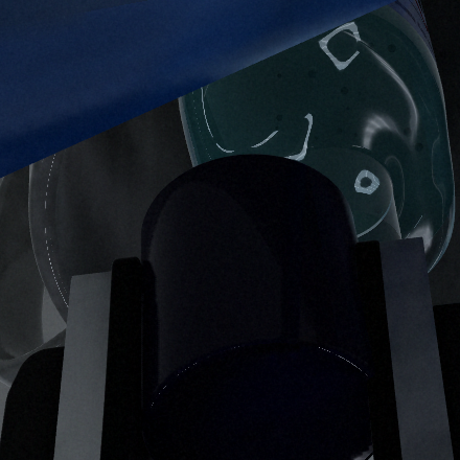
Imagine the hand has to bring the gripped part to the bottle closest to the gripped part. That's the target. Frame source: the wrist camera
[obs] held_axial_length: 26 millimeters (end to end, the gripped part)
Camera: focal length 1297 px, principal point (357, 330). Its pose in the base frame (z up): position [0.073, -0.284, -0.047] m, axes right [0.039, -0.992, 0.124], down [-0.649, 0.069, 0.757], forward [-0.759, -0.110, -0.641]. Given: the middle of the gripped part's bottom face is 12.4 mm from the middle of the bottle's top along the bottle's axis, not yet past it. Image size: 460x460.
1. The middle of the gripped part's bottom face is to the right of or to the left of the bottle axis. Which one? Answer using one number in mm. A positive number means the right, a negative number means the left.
-9

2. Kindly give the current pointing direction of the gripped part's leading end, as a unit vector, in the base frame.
[-0.05, 0.00, -1.00]

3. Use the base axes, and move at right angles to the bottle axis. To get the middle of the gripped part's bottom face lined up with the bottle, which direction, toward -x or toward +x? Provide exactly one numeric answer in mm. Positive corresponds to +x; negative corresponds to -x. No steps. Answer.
-7

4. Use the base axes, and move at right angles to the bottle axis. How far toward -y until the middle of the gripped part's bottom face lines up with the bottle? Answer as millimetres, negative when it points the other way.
10

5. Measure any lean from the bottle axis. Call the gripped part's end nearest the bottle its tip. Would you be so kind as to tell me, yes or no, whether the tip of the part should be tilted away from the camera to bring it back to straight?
No

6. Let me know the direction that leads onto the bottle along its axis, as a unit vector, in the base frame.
[0.00, 0.00, -1.00]

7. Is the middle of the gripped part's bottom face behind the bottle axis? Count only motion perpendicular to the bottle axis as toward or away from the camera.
No

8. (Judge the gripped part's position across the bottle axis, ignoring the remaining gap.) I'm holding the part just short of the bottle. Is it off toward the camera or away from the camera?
It's off toward the camera.
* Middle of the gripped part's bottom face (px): (248, 235)
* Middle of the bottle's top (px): (327, 196)
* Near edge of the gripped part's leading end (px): (235, 152)
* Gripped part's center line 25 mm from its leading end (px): (267, 418)
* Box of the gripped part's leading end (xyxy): [140, 152, 353, 310]
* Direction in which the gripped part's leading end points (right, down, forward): [-0.13, -0.72, 0.68]
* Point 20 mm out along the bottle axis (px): (347, 326)
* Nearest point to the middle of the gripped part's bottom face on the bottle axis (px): (339, 274)
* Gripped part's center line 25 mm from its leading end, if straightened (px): (267, 427)
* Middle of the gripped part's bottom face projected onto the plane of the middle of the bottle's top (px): (240, 157)
